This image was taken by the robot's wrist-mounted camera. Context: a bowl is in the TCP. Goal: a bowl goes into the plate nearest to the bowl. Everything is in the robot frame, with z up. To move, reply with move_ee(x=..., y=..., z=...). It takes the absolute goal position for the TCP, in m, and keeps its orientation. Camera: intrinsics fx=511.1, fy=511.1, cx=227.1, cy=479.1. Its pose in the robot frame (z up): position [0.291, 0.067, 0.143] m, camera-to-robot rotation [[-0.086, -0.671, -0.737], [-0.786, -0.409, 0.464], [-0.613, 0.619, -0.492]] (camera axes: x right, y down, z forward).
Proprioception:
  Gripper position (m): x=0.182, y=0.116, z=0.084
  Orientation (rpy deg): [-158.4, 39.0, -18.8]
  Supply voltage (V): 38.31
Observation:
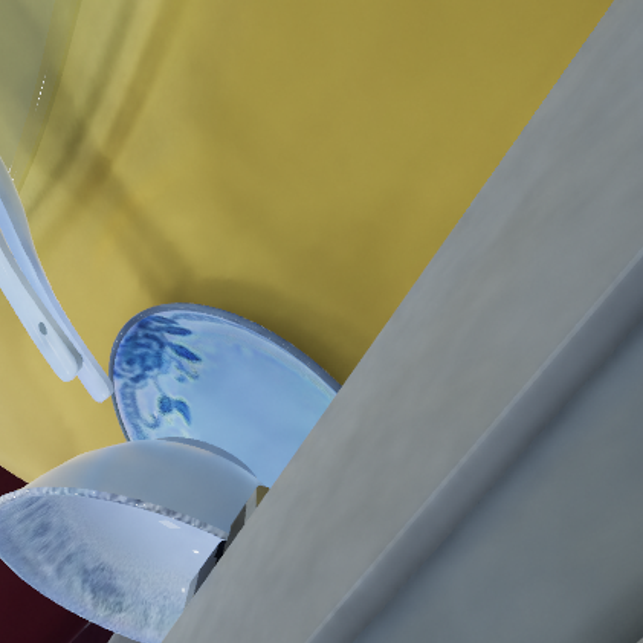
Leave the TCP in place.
move_ee(x=0.182, y=0.116, z=0.084)
